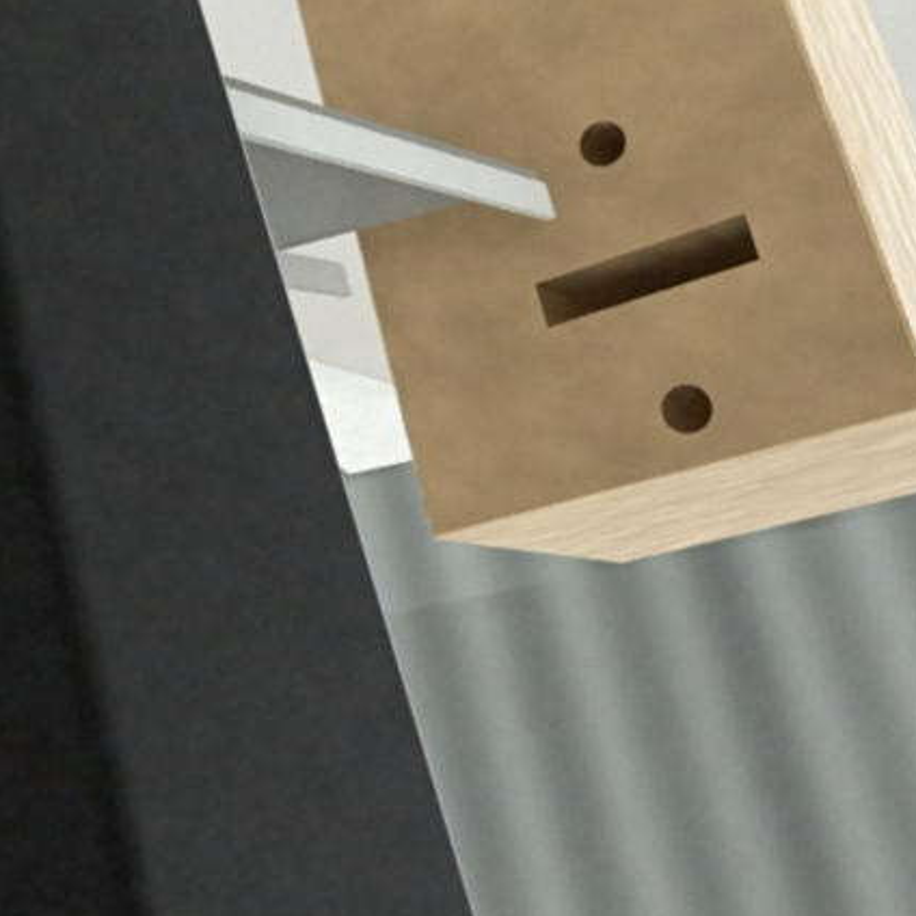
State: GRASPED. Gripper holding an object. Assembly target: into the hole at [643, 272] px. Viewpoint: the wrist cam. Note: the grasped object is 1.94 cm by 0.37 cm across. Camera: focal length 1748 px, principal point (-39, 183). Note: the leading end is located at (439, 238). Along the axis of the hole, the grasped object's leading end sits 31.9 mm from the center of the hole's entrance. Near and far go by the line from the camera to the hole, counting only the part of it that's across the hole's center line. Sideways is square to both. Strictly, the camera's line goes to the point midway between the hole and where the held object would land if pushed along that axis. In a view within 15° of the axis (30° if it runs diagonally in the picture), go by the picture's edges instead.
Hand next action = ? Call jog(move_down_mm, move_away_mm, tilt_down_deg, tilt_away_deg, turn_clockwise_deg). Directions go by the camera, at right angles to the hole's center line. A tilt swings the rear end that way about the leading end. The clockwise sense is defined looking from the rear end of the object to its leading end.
jog(-4.7, -4.0, -5, -1, 0)
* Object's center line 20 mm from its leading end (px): (308, 208)
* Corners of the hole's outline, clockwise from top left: (534, 284), (744, 213), (760, 259), (547, 328)
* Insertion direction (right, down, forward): [0.63, 0.21, 0.75]
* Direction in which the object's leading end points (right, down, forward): [0.68, 0.13, 0.72]
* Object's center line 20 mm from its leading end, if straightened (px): (323, 187)
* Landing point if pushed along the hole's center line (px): (582, 299)
